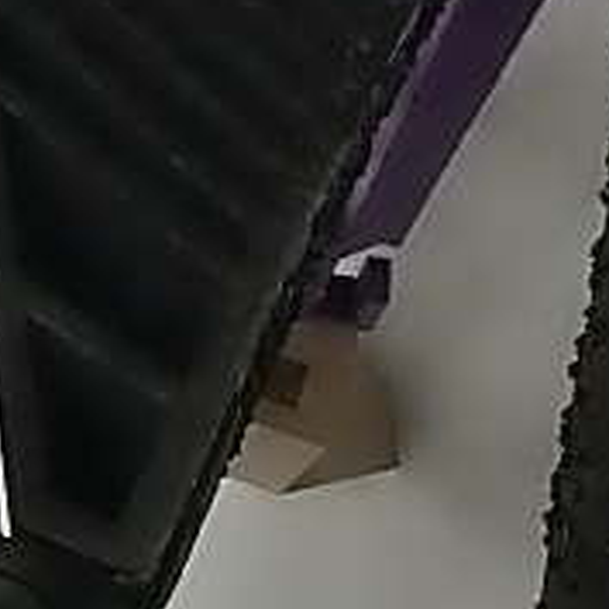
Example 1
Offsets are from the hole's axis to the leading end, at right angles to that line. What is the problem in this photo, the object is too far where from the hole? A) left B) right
B
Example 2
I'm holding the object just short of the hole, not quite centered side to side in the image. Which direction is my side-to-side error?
Rightward.
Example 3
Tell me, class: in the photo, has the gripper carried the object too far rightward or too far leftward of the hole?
It has carried it too far rightward.
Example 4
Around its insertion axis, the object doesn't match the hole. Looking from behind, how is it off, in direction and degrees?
Counter-clockwise by 11.4°
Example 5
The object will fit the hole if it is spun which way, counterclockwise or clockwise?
clockwise
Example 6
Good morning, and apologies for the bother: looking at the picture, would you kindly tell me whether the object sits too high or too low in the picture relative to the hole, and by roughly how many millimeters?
Too high, by 2.7 mm
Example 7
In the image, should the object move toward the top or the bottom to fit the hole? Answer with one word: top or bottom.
bottom
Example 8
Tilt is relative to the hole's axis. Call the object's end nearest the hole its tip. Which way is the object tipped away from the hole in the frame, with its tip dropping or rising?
dropping
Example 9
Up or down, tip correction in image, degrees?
Up 4.3°
